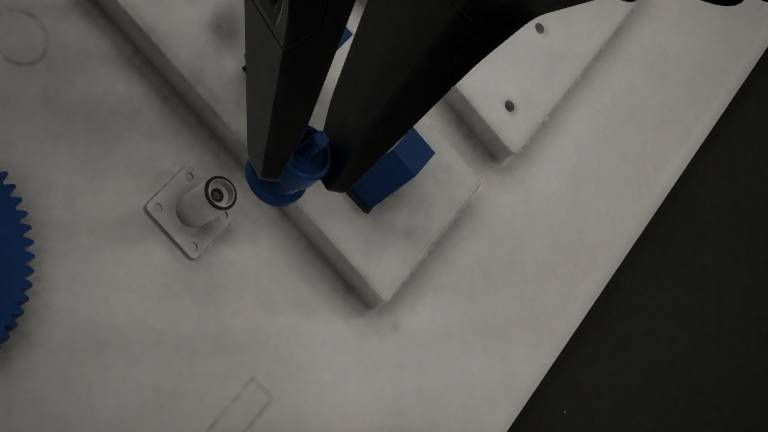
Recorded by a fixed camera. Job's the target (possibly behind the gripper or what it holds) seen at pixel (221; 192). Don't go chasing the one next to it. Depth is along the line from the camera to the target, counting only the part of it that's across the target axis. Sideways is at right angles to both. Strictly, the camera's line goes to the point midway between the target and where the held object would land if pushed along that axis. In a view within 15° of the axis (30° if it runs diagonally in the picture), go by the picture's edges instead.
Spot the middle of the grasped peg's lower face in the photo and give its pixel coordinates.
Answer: (273, 177)

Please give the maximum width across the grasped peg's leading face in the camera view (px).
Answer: 66

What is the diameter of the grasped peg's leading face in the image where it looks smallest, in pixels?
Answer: 53

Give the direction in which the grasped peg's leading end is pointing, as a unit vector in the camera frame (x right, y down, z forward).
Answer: [-0.51, 0.35, 0.79]

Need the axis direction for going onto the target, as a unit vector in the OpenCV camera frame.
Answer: [-0.56, 0.28, 0.78]

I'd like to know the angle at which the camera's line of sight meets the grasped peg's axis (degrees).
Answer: 36

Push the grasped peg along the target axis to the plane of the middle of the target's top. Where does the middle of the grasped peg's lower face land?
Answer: (219, 209)

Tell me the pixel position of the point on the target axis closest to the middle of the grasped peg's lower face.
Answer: (275, 159)

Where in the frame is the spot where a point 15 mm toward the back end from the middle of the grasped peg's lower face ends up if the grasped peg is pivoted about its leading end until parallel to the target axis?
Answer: (309, 155)

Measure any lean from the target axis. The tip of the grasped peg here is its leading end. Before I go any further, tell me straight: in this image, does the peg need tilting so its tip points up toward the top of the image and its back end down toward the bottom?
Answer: Yes

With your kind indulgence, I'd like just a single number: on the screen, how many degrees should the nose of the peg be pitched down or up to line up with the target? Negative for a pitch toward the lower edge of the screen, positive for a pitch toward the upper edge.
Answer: +5°

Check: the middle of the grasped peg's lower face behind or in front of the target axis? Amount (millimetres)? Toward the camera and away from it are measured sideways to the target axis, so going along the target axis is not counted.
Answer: 3 mm in front

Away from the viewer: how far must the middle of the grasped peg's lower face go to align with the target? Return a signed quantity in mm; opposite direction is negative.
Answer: 3

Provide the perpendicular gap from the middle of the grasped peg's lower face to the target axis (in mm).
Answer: 4
